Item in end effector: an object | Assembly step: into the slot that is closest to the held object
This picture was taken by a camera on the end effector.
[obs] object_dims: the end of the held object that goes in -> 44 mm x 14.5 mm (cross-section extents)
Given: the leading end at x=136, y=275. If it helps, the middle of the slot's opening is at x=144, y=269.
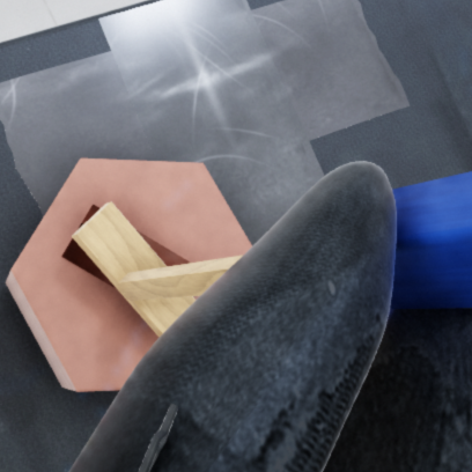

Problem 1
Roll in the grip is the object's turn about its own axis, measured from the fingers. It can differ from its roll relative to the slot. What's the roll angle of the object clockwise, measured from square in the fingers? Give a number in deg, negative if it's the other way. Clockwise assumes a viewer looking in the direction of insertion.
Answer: 8
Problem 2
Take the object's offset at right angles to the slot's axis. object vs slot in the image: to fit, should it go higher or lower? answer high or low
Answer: high
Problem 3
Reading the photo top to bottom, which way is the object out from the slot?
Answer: Toward the bottom
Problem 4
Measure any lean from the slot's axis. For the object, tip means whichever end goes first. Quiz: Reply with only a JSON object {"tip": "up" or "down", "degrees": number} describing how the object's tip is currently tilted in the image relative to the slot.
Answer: {"tip": "up", "degrees": 2}
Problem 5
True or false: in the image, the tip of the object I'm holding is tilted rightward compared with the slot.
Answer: False
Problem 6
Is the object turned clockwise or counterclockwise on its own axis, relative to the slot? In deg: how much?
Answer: Clockwise, 16°
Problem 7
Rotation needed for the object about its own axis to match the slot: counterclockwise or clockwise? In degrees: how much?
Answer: Counterclockwise, 16°
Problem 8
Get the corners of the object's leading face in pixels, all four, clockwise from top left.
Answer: x=70, y=236, x=105, y=203, x=199, y=312, x=167, y=347
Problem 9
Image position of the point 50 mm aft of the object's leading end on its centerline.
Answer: x=214, y=264
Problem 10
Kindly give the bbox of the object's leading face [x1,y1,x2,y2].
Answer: [70, 203, 199, 347]
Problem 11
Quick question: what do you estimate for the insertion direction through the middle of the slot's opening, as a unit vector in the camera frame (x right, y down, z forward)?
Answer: [-0.26, 0.28, 0.92]
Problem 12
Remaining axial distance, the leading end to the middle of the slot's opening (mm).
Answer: Unclear from nearly end-on: probably 0 to 25 mm. A side view would help.
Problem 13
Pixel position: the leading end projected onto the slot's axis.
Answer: x=150, y=266
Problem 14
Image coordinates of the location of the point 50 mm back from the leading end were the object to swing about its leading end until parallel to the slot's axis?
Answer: x=178, y=253
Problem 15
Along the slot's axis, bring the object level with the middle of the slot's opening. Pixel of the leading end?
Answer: x=130, y=278
